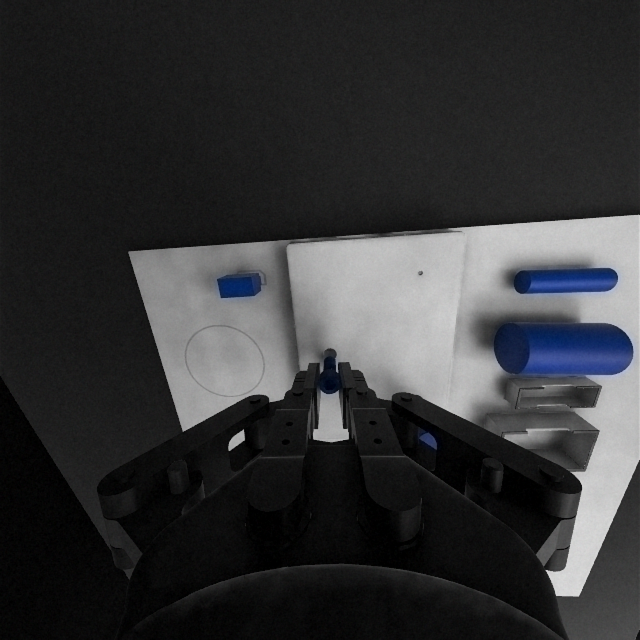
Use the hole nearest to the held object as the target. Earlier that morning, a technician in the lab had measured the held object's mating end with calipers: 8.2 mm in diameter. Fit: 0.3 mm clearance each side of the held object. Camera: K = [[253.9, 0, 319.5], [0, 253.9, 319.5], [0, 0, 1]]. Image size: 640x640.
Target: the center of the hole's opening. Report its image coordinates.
[330, 354]
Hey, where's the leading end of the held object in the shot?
[329, 361]
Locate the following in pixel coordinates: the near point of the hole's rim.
[330, 348]
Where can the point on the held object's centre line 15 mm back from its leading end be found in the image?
[329, 373]
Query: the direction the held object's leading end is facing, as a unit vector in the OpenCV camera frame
[0.05, -0.36, 0.93]
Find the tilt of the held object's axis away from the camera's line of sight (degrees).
30
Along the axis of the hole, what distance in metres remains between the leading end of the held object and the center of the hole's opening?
0.002 m
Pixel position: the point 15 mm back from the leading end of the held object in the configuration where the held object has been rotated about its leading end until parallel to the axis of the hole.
[329, 372]
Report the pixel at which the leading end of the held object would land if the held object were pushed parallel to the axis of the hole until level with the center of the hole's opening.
[329, 359]
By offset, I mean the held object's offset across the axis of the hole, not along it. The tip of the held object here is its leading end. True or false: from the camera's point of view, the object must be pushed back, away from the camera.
False
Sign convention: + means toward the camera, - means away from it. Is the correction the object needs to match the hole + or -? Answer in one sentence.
The correction is +.
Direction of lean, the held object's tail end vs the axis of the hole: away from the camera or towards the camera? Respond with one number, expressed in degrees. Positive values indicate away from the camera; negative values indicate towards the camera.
2
